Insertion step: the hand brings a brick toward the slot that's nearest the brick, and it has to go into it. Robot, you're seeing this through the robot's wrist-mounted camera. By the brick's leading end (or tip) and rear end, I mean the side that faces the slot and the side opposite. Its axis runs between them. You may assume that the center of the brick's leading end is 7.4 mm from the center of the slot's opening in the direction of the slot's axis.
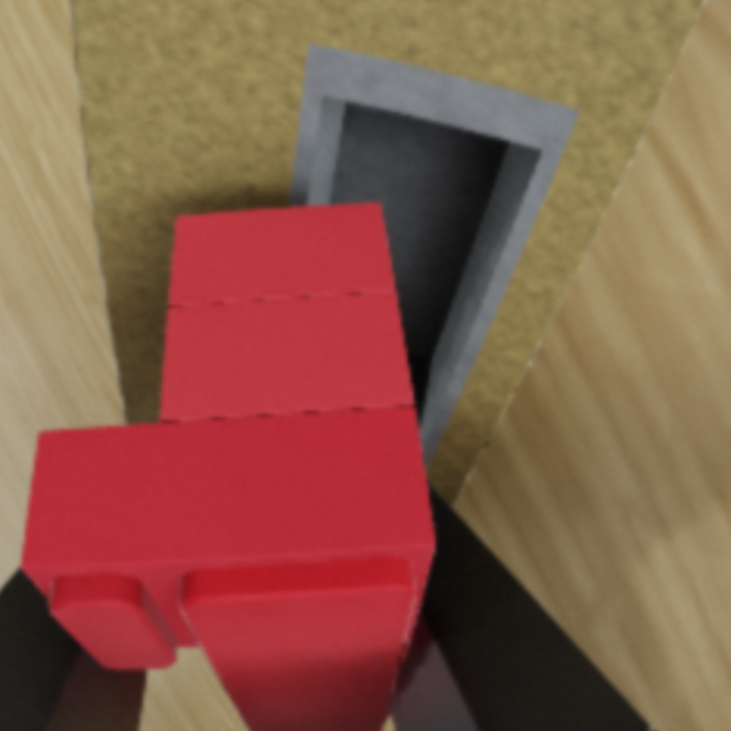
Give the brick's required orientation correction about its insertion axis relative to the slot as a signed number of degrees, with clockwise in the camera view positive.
8°
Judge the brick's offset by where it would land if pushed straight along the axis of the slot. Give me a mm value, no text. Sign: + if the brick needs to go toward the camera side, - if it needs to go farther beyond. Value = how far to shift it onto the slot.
5
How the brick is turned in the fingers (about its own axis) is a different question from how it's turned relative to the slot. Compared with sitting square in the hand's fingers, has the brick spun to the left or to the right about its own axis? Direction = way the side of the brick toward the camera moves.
left
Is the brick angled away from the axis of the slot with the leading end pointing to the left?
yes
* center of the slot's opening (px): (380, 323)
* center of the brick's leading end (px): (293, 389)
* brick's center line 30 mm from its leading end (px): (311, 685)
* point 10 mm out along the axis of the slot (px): (362, 400)
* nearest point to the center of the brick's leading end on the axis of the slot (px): (367, 379)
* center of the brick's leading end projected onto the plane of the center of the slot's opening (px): (309, 335)
